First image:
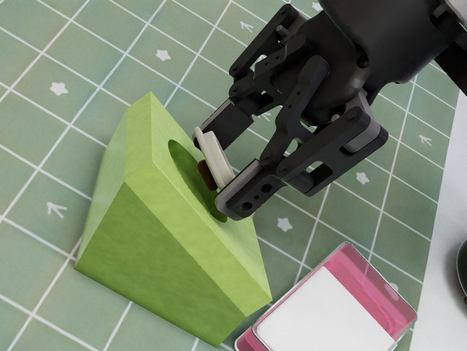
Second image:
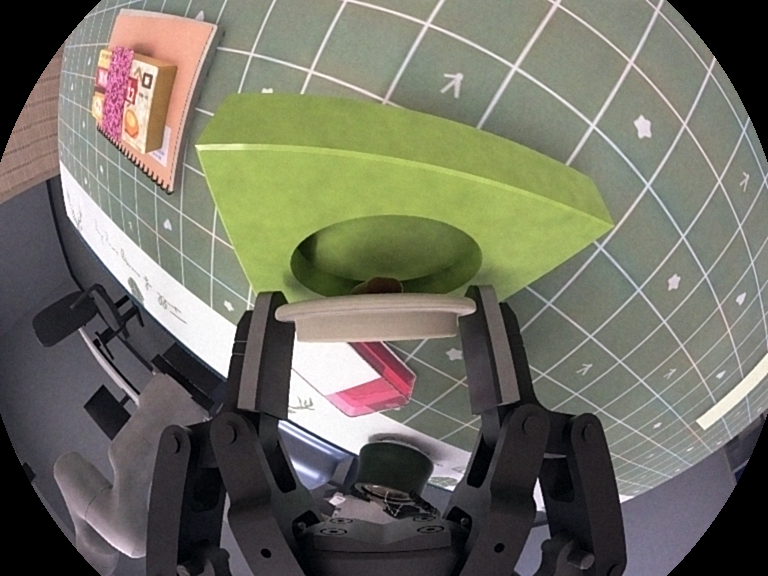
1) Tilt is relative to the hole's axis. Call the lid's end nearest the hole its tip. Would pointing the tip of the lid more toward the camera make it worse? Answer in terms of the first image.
Yes
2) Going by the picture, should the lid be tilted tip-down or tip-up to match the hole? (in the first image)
tip-down
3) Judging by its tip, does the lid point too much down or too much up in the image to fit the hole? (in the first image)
up
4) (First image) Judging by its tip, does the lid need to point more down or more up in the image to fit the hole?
down
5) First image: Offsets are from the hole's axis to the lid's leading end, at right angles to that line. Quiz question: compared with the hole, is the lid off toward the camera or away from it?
Toward it
